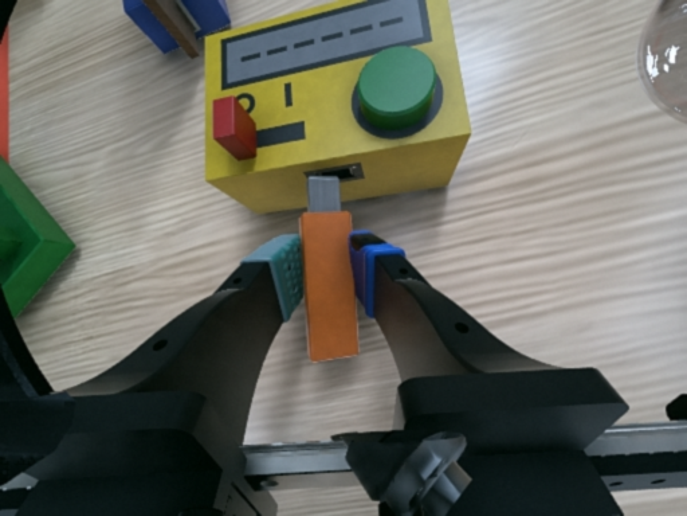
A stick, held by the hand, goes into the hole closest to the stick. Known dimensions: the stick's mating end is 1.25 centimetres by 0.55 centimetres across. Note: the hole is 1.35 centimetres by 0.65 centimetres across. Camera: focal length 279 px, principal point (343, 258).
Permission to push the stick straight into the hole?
Not yet. Tilt the stick's back end 13.0° toward the viewer, pivoting on its leading end. Twist it 23.3° anticlockwise, as seen from its back end. Move the stick 5.3 mm to the right and 8.3 mm away from the viewer. Then slide it straight in.
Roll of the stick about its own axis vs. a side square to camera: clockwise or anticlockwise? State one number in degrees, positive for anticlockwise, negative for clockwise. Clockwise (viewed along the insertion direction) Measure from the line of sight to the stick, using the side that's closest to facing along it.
-10.3
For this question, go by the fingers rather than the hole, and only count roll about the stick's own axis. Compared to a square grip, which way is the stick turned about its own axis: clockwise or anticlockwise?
Clockwise
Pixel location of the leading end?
(322, 177)
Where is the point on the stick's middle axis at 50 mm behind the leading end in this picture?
(330, 302)
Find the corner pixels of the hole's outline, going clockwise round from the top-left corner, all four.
(316, 174), (350, 168), (353, 176), (320, 181)
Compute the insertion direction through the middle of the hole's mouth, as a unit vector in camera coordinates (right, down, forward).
[-0.09, -0.98, 0.17]
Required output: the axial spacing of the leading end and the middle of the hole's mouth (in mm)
4.6 mm
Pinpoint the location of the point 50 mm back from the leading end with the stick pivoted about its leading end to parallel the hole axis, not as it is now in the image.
(332, 305)
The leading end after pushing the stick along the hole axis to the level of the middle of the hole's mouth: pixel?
(321, 166)
